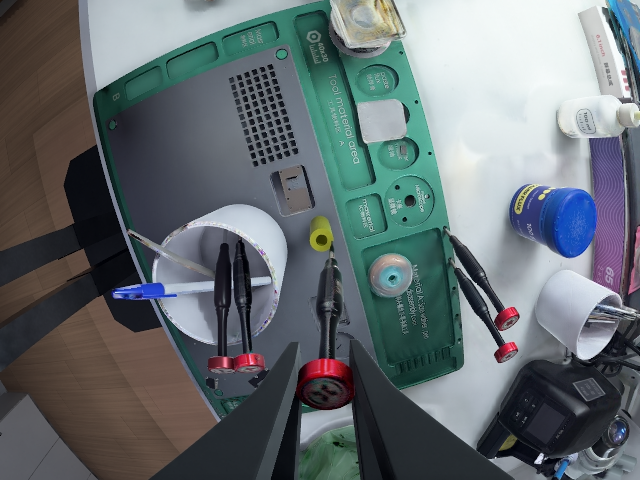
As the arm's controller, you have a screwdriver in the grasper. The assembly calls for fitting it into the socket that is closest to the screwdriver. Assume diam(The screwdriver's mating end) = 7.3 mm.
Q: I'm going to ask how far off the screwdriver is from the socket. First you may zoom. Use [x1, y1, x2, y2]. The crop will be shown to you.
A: [300, 200, 400, 300]
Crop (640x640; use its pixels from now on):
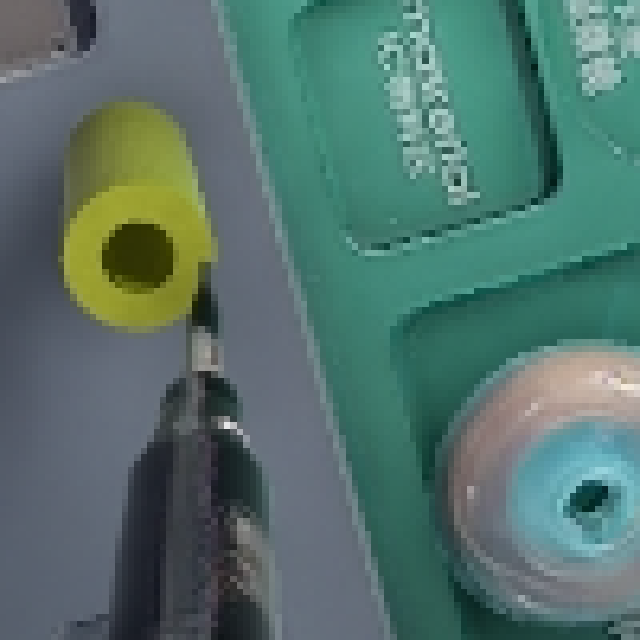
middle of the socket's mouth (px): x=138, y=257
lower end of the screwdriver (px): x=207, y=261
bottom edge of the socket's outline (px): x=138, y=293
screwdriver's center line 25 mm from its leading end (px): x=203, y=358
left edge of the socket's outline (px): x=100, y=257
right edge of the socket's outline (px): x=176, y=257
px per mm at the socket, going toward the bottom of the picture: 9.1
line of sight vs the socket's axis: 14°
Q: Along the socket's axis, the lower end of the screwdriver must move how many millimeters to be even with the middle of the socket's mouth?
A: Can't tell exactly from nearly end-on: probably 0 to 11 mm. A side view would settle it.
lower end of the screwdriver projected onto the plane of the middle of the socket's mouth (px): x=206, y=259
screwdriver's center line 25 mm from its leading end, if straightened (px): x=224, y=326
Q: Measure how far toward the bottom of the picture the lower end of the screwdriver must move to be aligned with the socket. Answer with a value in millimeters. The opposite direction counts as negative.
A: -0.2
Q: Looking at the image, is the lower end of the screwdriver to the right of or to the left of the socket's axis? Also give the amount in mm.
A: 7.2 mm right
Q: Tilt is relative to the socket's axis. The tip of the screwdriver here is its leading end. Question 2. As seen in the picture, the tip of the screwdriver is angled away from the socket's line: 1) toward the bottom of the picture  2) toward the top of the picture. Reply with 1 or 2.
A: 2
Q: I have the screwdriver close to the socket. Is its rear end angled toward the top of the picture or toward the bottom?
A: Bottom
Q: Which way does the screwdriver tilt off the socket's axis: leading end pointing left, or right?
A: right
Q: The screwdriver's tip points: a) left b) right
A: b
